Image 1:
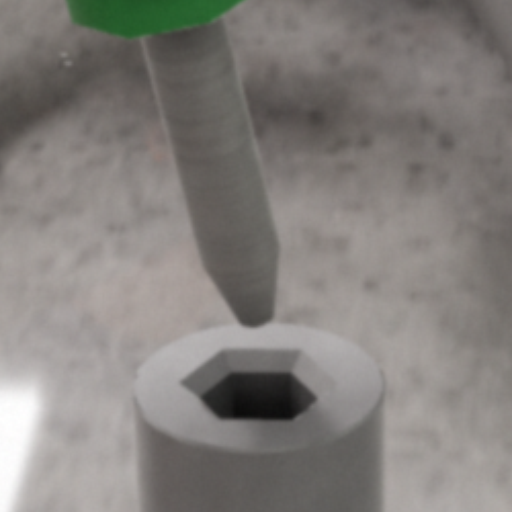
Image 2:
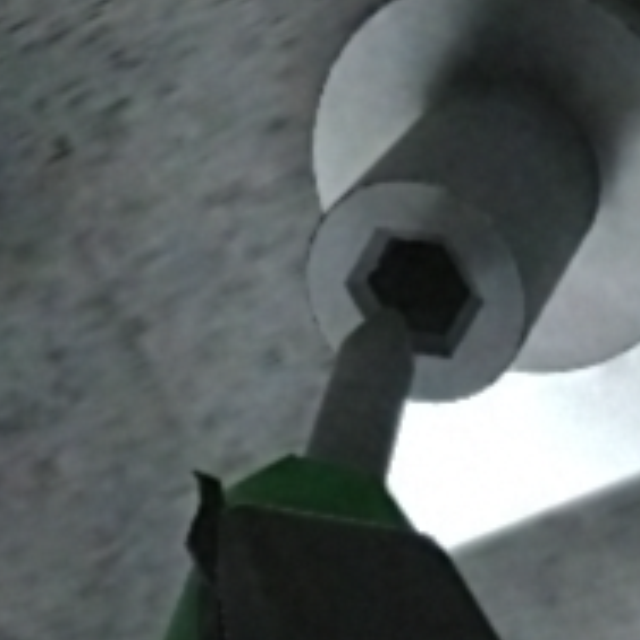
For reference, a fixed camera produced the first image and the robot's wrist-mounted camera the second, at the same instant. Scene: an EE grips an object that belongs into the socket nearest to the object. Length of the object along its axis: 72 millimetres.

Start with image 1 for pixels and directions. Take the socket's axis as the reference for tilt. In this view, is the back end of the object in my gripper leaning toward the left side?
Yes
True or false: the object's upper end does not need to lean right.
false
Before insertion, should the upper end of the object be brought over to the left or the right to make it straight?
right
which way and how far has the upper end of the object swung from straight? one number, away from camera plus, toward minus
-2.9°
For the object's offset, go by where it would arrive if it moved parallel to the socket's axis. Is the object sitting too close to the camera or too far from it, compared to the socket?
Too far
